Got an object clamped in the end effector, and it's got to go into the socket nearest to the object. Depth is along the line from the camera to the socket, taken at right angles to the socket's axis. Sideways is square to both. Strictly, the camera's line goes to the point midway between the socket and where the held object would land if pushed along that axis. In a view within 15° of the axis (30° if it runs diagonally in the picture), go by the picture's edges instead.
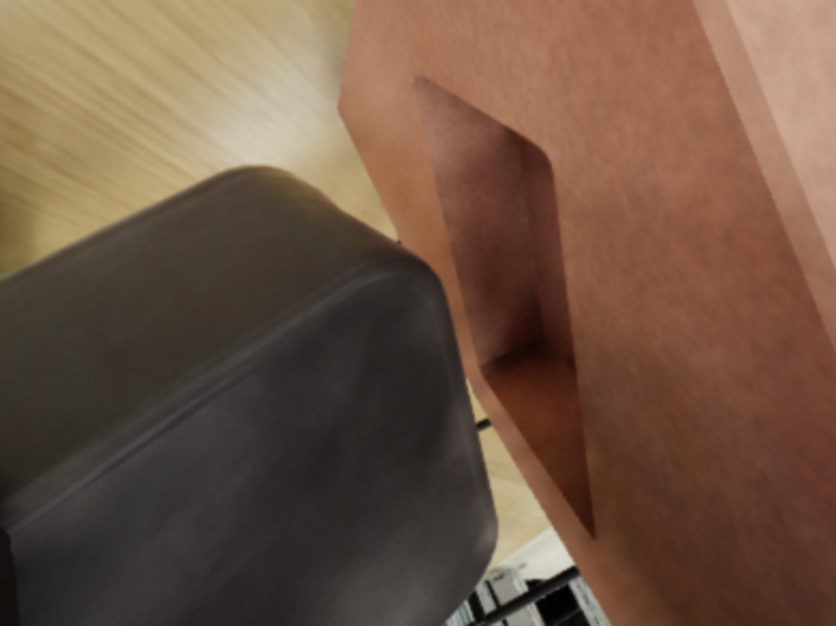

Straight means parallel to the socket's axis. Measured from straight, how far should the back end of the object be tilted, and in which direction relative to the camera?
15°, away from the camera
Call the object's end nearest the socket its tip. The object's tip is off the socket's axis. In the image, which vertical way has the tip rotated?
Up
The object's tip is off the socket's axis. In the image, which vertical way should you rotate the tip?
Down
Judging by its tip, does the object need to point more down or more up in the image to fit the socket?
down
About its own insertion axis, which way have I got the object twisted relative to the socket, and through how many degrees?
Clockwise, through 2 degrees.
